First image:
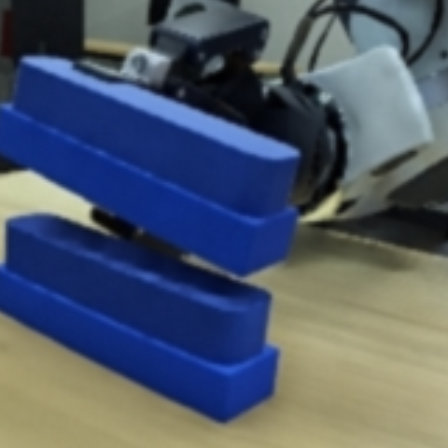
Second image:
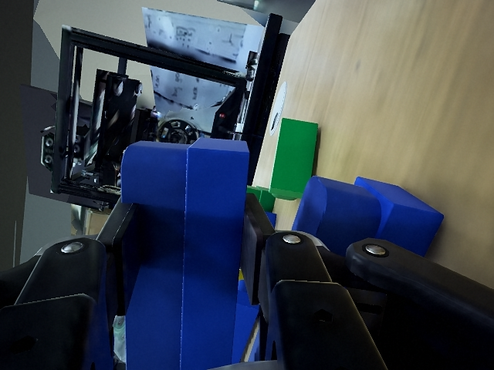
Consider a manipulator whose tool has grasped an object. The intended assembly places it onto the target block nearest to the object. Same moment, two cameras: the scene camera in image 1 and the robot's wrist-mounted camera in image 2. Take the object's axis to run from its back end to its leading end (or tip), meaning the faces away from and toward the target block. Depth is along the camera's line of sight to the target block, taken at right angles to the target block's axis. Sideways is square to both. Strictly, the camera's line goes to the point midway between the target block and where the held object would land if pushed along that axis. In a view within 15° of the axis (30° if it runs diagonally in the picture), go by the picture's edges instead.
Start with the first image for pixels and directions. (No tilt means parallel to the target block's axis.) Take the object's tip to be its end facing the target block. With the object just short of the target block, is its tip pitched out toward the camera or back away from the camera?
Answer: Back away from the camera

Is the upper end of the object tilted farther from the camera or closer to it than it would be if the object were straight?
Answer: closer

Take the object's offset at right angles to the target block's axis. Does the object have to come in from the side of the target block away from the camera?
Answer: Yes

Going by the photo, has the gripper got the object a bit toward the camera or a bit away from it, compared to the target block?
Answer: A bit away from the camera, 6.5 mm.

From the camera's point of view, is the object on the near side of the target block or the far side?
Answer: The far side.

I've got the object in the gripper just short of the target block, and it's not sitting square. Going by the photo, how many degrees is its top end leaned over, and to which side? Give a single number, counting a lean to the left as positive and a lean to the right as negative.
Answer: -7°

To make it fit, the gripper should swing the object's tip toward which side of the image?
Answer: Right

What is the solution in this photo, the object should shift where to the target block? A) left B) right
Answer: B

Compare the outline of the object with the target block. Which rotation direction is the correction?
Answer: Clockwise

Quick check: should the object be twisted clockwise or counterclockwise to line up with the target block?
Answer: clockwise
